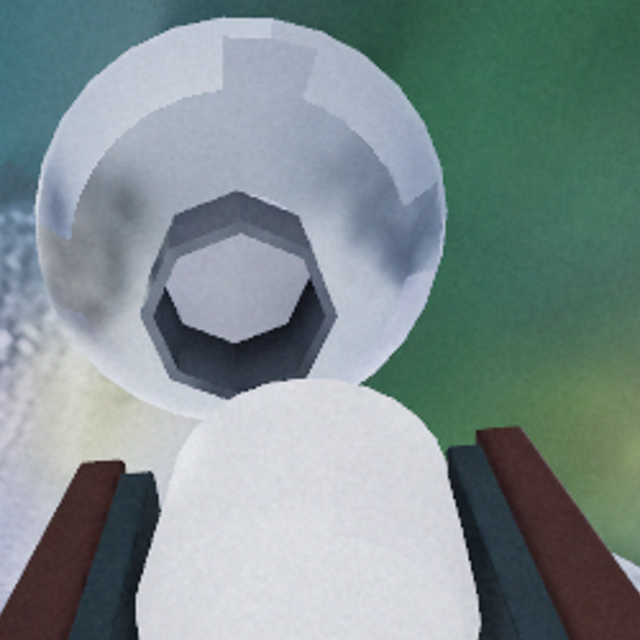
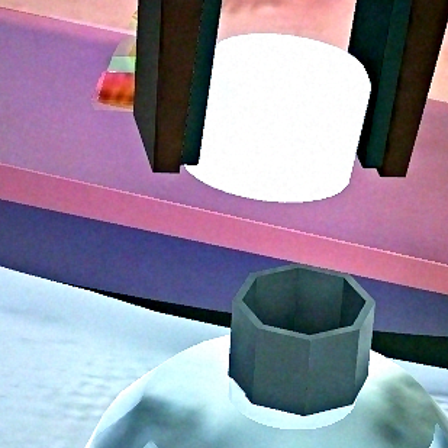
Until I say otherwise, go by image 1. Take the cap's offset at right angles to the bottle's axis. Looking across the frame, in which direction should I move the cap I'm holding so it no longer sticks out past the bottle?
To the left.

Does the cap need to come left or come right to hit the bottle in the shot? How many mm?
Left, 4.5 mm

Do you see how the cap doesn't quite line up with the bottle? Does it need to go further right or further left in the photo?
It needs to go further left.

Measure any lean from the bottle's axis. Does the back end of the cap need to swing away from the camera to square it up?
No

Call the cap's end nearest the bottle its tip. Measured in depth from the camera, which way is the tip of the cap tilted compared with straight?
Toward the camera

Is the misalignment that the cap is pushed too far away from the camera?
Yes

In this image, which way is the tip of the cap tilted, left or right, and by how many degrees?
Right, 5 degrees

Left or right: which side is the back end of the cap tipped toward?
Left
